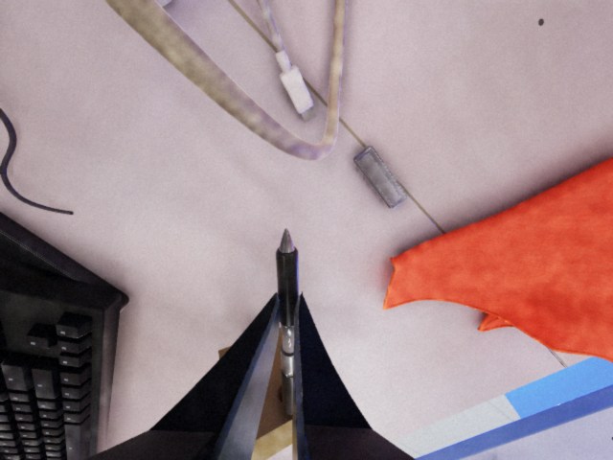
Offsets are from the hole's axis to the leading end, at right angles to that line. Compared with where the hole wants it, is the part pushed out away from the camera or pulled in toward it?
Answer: Pulled in

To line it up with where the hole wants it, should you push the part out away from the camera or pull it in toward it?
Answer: Push out

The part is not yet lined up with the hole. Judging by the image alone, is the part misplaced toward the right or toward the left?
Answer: Toward the right
